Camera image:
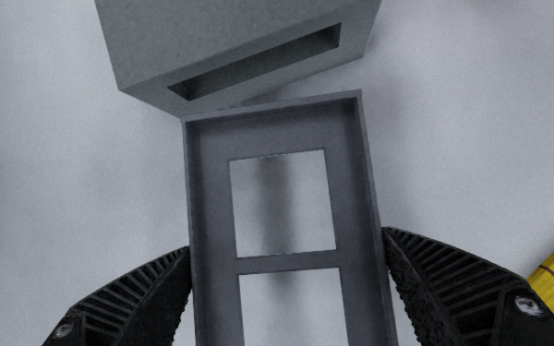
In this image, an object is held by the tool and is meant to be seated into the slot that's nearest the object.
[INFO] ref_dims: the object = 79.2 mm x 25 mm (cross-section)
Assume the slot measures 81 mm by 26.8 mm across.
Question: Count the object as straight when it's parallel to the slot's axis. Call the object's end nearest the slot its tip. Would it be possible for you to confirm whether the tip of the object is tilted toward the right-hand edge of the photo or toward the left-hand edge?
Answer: It is tilted toward the right-hand edge.

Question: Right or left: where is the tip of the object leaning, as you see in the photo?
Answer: right

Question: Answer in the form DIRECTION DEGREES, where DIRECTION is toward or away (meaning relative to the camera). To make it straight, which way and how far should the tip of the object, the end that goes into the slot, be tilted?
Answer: toward 3.5

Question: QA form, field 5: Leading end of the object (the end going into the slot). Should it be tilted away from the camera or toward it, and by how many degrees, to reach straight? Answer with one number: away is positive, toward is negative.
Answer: -3.5°

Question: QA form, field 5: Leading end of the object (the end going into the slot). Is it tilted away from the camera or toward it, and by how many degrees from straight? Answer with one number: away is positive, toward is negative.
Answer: 3.5°
